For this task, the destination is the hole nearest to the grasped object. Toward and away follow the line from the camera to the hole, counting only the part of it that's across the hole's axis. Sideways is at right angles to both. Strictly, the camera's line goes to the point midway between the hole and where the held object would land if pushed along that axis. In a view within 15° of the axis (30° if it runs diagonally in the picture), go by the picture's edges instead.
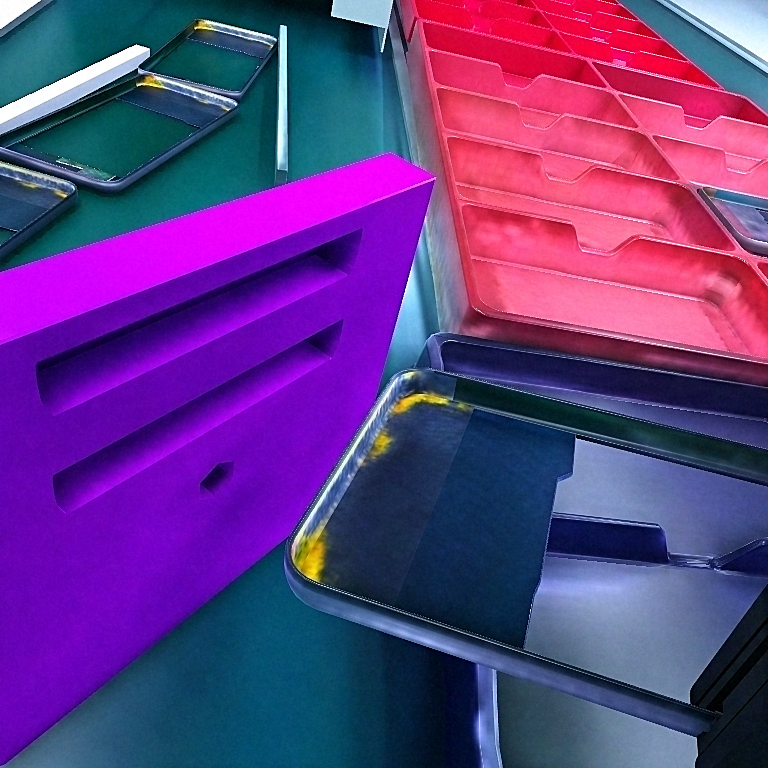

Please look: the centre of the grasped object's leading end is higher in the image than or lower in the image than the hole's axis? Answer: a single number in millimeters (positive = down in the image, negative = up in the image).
-7.3

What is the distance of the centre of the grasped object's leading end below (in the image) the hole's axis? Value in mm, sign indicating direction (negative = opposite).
-7.3

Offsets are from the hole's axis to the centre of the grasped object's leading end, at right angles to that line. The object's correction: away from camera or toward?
Toward the camera.

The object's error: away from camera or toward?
Away from the camera.

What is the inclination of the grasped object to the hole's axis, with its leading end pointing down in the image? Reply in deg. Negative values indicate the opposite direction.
21

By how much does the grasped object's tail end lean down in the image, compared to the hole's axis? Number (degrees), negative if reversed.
-21

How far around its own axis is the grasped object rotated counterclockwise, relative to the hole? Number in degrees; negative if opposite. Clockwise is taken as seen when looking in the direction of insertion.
-4

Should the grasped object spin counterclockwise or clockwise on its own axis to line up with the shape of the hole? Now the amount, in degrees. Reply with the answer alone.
4 degrees counterclockwise

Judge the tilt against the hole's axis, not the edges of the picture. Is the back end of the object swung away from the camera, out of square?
Yes
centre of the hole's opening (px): (223, 403)
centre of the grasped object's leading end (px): (346, 456)
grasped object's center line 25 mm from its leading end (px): (457, 487)
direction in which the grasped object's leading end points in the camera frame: [-0.95, -0.23, 0.22]
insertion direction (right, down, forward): [-0.77, -0.53, 0.36]
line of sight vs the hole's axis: 59 degrees
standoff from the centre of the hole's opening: 30.0 mm
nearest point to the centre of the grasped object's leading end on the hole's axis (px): (320, 479)
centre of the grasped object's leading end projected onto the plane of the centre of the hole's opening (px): (250, 384)
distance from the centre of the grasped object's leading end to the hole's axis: 8.3 mm
